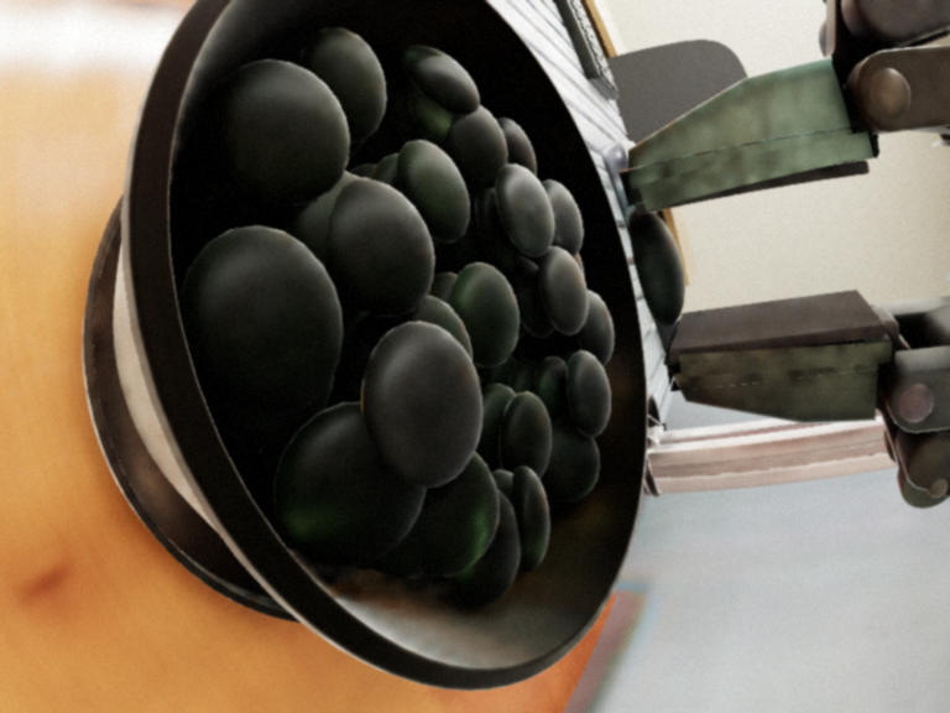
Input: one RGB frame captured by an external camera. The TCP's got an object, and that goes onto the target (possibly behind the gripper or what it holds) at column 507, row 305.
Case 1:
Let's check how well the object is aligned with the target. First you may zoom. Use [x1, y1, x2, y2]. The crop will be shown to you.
[450, 140, 750, 440]
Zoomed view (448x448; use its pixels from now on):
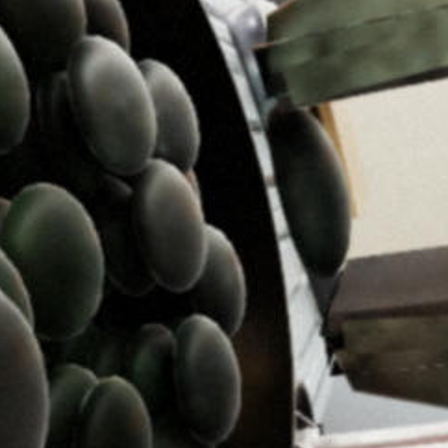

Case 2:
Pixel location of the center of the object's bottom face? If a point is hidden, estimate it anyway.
(291, 193)

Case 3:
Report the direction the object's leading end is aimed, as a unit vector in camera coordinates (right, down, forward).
[-0.83, 0.17, 0.54]

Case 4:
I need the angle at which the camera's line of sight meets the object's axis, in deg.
81°

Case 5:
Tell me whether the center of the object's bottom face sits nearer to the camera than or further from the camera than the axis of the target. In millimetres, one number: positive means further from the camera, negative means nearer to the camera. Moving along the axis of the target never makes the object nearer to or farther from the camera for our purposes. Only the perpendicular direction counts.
1.5

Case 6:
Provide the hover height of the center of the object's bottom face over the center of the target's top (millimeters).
27.2 mm

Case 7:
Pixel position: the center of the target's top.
(85, 247)

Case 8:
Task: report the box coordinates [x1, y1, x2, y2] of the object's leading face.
[262, 106, 314, 282]

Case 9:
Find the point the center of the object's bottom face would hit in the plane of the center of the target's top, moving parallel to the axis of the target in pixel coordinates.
(89, 241)
